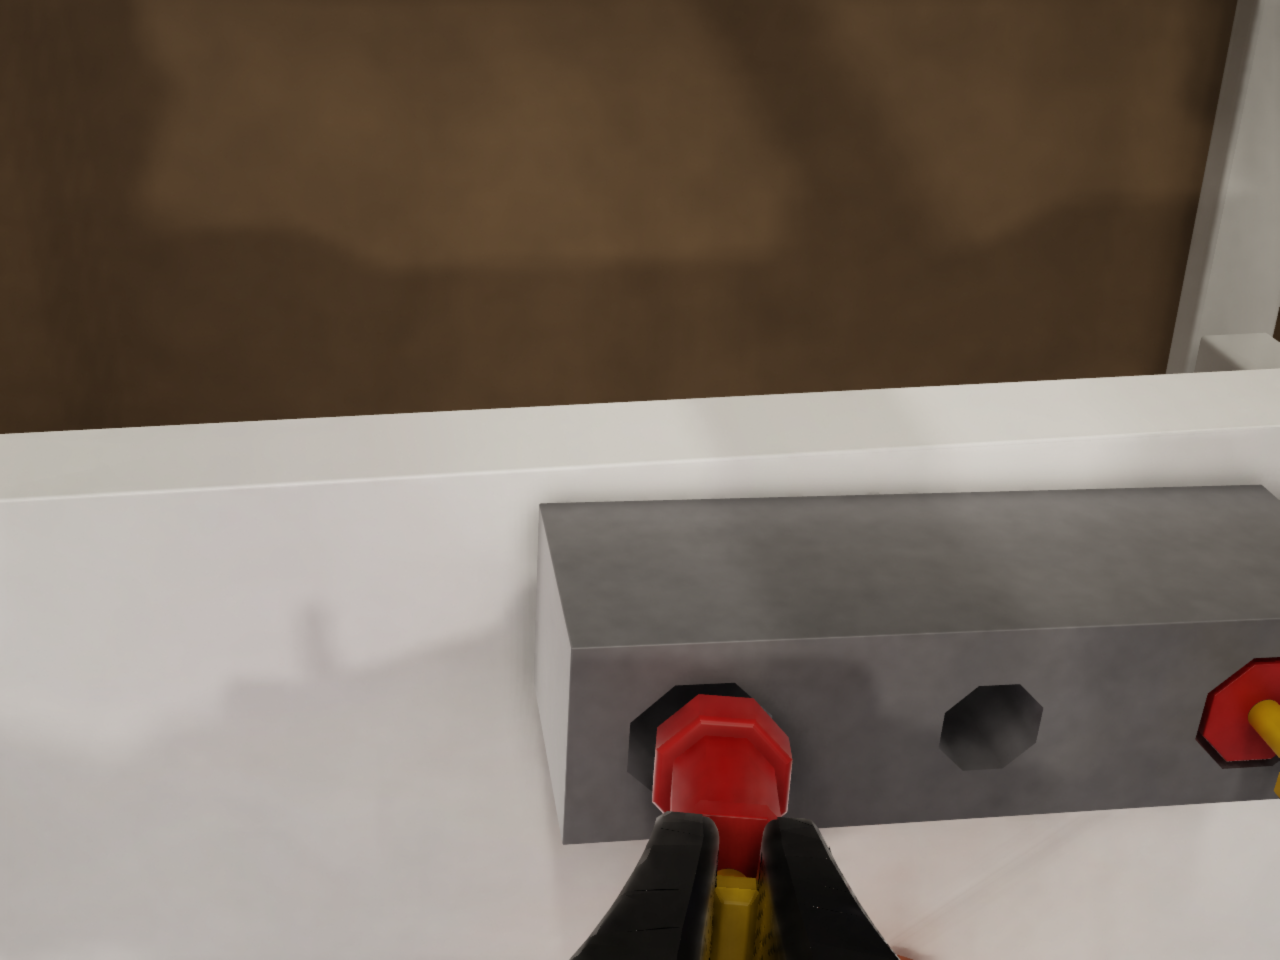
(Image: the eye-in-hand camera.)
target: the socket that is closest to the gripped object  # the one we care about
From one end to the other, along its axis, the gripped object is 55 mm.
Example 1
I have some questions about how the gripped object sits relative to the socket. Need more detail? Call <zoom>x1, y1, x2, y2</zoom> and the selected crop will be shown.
<zoom>610, 520, 1050, 960</zoom>
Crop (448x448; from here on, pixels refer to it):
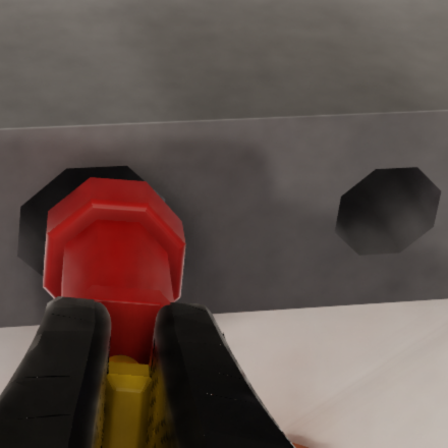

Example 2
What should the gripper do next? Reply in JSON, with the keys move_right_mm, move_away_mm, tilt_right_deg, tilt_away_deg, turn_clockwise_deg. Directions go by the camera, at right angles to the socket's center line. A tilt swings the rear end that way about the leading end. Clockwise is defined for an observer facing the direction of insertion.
{"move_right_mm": -2.4, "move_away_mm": 1.7, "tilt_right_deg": 6, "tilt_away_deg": 17, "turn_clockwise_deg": 0}
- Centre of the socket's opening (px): x=91, y=227
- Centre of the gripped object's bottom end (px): x=112, y=239
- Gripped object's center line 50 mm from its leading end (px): x=122, y=419
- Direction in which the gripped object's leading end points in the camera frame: [0.03, -0.22, 0.97]
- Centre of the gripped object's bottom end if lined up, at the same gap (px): x=99, y=253
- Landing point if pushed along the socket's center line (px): x=103, y=214
